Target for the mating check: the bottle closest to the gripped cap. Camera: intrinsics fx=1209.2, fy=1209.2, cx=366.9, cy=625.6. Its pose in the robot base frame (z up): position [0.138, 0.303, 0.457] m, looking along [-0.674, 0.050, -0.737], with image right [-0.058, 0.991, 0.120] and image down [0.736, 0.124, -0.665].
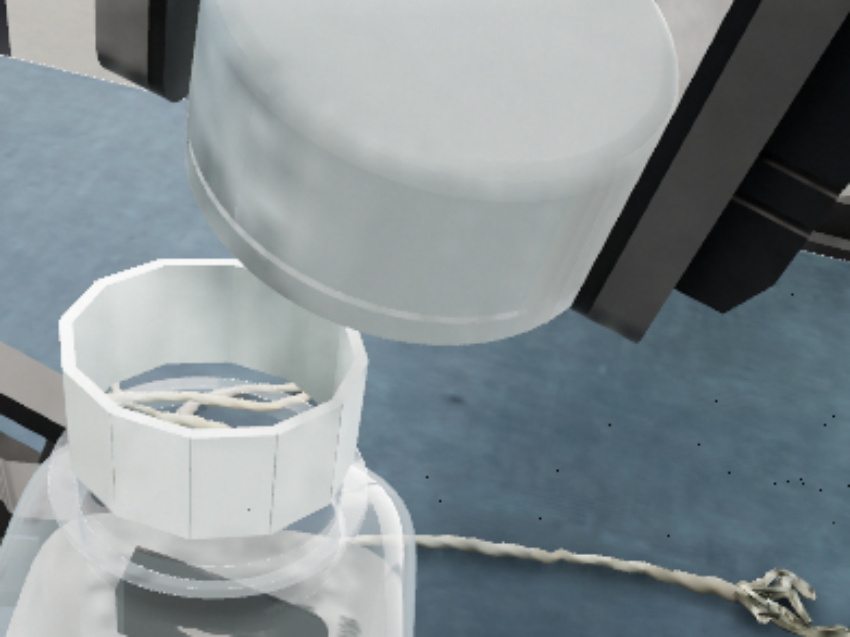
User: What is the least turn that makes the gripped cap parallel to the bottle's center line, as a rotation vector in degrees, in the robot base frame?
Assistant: [6, -13, 0]
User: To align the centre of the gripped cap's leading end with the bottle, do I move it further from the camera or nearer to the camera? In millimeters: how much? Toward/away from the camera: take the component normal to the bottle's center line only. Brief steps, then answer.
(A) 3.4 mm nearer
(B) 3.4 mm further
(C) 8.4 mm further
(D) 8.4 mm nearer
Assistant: Lower end at (402, 178), bottle at (214, 339)
Gap along the axis ≈ 26.2 mm
Pushed straight on, it lands at (368, 402)
Its miss has a component of 45.4 px nearer to the camera
Scale that way ≈ 5.4 px/mm
Offset = 45.4 / 5.4 = 8.4 mm
So: C
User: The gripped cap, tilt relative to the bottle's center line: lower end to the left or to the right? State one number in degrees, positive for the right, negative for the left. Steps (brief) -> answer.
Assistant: Lower end at (402, 178)
10 mm back along its center line: (428, 87)
If it were straight, that would be at (418, 71)
The difference has a component of 10.7 px to the right
At about 11.44 px/mm, that's 10.7 / 11.44 = 0.9 mm
Its upper end leans asin(0.9 / 10) = 5° that way, so its lower end points to the left
So: -5
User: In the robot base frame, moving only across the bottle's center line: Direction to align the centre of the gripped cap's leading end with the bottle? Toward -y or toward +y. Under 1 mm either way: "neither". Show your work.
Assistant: Move to the right ≈ -17.6 mm, along [-0.05, 1.00, 0.00]
Move further from the camera ≈ 8.4 mm, along [-1.00, -0.05, 0.00]
y: -17.6 × 1.0 + 8.4 × -0.05 = -18.0 mm
So: -y
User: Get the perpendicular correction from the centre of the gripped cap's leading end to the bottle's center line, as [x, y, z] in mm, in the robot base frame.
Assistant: [-7.6, -18.0, 0.0]
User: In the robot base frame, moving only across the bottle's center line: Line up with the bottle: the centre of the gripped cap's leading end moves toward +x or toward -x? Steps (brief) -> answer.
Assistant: Move to the right ≈ -17.6 mm, along [-0.05, 1.00, 0.00]
Move further from the camera ≈ 8.4 mm, along [-1.00, -0.05, 0.00]
x: -17.6 × -0.05 + 8.4 × -1.0 = -7.5 mm
So: -x
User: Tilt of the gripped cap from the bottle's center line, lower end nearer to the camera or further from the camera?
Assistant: Further
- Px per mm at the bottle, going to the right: 8.9
